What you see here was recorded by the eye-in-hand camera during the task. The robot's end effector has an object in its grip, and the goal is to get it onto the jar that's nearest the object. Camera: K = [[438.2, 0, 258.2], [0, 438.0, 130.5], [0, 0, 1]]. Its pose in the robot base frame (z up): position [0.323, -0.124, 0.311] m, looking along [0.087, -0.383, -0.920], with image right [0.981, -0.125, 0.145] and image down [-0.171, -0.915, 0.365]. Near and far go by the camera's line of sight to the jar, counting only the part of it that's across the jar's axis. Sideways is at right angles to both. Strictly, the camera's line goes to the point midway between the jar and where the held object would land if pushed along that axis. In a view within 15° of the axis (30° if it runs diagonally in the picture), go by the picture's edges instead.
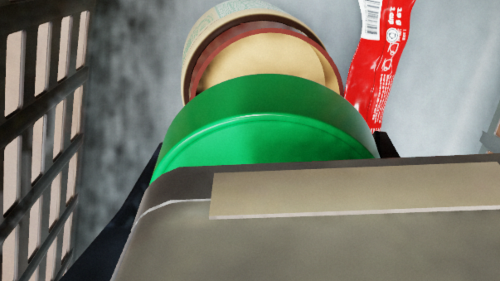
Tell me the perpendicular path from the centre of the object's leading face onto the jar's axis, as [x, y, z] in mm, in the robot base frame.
[7.0, 7.7, 0.0]
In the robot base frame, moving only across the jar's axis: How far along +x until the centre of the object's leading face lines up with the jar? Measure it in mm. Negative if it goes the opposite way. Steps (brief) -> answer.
Move right ≈ 8.8 mm, along [0.97, 0.26, 0.00]
Move to the far side ≈ -5.6 mm, along [0.26, -0.97, 0.00]
x: 8.8 × 0.97 + -5.6 × 0.26 = 7.1 mm
Answer: +7.1
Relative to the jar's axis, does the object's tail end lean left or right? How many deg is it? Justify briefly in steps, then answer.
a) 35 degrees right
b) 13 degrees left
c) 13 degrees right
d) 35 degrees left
Leading end at (268, 171)
10 mm back along its center line: (268, 192)
If it were straight, that would be at (274, 187)
The difference has a component of 7.6 px left
At about 3.49 px/mm, that's 7.6 / 3.49 = 2.2 mm
Its tail end leans asin(2.2 / 10) = 13° that way, so its leading end points right
Answer: b
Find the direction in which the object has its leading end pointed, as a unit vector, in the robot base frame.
[0.18, 0.15, -0.97]
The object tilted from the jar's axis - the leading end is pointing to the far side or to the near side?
Near side
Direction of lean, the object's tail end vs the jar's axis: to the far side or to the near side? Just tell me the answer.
Far side
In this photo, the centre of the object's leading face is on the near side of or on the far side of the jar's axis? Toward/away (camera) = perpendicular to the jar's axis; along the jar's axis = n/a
Far side
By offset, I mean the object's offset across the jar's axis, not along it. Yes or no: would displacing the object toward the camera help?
Yes
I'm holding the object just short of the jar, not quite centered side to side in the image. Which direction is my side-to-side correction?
Rightward.
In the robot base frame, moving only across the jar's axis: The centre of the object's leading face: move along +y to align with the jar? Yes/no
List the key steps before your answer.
Move right ≈ 8.8 mm, along [0.97, 0.26, 0.00]
Move to the far side ≈ -5.6 mm, along [0.26, -0.97, 0.00]
y: 8.8 × 0.26 + -5.6 × -0.97 = 7.7 mm
Answer: Yes
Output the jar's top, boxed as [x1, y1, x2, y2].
[188, 27, 343, 177]
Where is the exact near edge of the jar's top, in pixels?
(237, 34)
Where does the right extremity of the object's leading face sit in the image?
(374, 140)
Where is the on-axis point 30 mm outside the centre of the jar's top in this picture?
(284, 137)
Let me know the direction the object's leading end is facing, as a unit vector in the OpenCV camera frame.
[0.02, -0.53, 0.85]
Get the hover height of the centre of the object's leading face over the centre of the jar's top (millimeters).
35.8 mm
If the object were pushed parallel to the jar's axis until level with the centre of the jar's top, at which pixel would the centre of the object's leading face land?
(252, 129)
